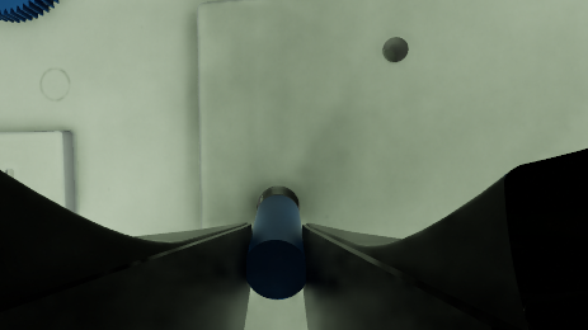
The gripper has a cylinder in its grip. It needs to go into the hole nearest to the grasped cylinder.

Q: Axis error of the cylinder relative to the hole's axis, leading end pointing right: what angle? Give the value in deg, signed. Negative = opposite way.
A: -1
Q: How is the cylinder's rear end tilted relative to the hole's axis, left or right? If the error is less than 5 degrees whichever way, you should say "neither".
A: neither
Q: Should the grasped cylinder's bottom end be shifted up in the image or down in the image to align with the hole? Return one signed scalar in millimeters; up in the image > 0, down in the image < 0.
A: 2
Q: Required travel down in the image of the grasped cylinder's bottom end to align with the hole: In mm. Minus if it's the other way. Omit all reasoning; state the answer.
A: -2
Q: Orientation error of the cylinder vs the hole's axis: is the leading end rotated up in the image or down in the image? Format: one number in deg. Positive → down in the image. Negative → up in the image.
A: -9
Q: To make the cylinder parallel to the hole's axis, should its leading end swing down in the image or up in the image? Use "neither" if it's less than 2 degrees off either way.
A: down
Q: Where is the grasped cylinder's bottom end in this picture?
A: [278, 214]
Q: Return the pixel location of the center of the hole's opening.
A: [278, 207]
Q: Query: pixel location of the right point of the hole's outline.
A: [299, 207]
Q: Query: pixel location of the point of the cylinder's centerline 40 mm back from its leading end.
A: [275, 255]
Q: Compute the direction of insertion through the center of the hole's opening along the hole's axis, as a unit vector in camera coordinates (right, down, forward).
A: [0.14, -0.06, 0.99]
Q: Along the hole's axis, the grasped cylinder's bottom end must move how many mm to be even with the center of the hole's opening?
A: Hard to tell when looking along the axis: about 0 to 10 mm. A look from the side would settle it.
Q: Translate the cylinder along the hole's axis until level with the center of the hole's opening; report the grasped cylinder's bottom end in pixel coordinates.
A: [278, 212]
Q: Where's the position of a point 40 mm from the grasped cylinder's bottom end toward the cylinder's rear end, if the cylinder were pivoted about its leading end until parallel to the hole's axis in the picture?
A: [273, 233]
